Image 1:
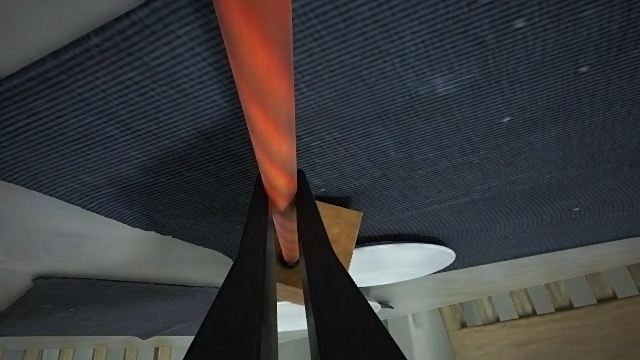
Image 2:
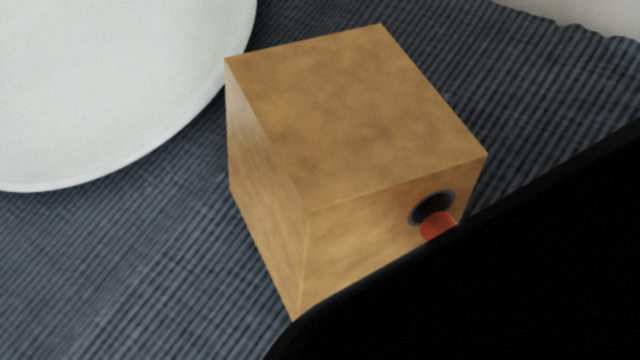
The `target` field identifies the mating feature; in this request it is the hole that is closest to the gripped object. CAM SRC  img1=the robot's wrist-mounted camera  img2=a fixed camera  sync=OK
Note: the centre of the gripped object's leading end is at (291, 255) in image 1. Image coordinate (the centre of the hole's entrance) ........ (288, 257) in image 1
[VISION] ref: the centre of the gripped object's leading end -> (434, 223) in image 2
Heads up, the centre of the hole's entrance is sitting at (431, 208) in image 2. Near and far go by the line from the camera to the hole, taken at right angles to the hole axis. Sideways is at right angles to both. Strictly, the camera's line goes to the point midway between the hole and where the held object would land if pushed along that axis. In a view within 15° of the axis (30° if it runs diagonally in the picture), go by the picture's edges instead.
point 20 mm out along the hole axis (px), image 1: (287, 247)
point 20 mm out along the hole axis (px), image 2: (480, 278)
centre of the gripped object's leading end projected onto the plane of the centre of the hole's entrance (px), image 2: (425, 212)
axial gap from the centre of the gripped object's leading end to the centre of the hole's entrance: 3.6 mm
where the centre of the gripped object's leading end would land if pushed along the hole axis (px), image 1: (291, 257)
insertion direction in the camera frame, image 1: [-0.02, 0.42, 0.91]

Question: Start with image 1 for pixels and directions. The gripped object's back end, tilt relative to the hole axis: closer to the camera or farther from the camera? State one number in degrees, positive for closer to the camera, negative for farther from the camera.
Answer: 8

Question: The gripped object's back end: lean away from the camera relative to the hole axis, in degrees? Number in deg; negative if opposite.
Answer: -8
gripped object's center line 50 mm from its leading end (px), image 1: (288, 238)
